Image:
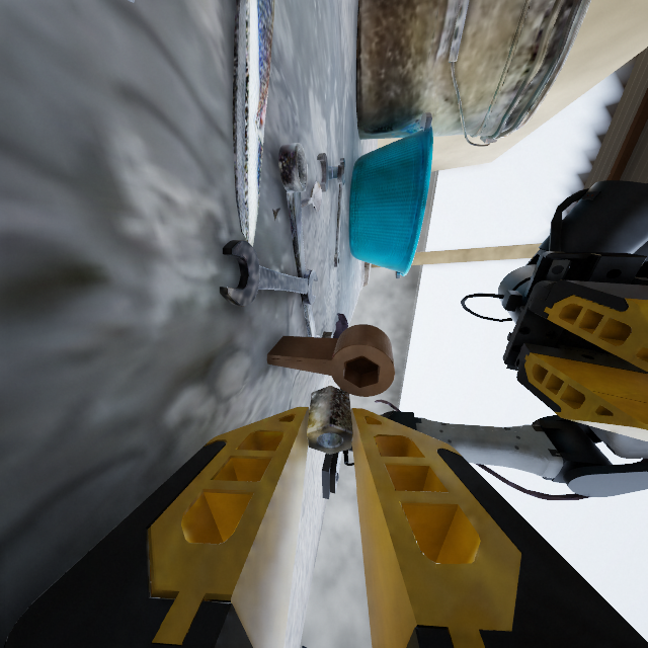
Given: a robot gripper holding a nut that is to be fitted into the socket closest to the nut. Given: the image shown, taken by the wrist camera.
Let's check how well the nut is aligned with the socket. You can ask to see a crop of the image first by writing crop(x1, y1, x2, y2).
crop(260, 310, 420, 470)
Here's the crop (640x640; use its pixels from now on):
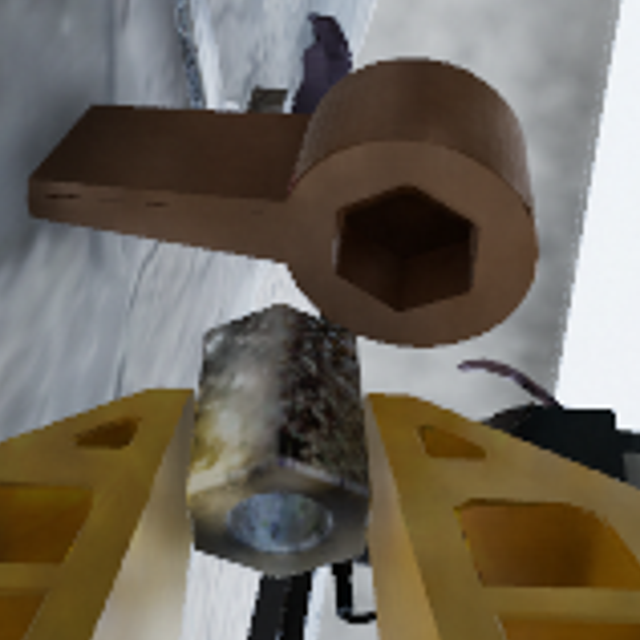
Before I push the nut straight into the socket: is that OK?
Not yet. Swing the nut's tail end 11.2 degrees left and 4.9 degrees towards the camera, pivoting on its leading end. Move the nut 12.3 mm right and 4.9 mm towards the camera. Then push it straight in.
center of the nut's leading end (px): (280, 362)
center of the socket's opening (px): (403, 250)
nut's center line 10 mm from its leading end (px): (279, 441)
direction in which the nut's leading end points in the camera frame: [0.03, -0.51, 0.86]
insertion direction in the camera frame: [0.22, -0.41, 0.88]
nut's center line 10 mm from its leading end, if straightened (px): (261, 433)
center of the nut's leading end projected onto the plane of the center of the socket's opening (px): (306, 259)
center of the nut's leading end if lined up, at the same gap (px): (393, 355)
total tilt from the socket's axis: 12.2 degrees
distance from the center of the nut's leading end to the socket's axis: 13.3 mm
